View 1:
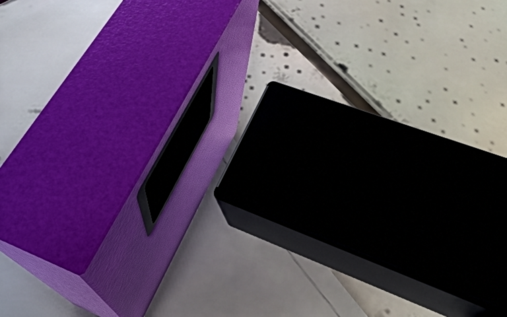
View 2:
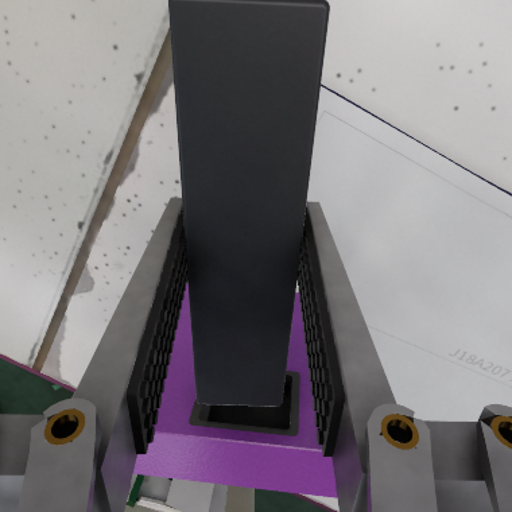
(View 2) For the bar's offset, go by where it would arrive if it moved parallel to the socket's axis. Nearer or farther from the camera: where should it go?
farther
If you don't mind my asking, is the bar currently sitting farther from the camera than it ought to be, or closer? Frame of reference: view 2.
closer
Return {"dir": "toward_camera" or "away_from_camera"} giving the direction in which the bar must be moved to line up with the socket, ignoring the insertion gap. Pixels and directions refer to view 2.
{"dir": "away_from_camera"}
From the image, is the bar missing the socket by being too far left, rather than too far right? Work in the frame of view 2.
Yes
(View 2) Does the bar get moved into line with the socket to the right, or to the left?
right
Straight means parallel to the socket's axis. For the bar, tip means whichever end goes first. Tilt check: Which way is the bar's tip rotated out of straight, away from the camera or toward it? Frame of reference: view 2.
The tip is rotated 10.4° away from the camera.
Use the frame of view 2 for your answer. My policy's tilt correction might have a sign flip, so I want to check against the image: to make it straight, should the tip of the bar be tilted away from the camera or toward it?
The tip should be tilted toward the camera.
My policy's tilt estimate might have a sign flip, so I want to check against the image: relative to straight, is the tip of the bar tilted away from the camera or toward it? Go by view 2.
The tip is tilted away from the camera.
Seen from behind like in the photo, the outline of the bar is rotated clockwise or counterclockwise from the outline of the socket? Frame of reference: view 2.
counterclockwise
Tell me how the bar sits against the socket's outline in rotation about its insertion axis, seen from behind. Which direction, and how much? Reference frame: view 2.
Counterclockwise, 5.9 degrees
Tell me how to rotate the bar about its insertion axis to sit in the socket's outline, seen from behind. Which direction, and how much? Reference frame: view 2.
Clockwise, 5.9 degrees
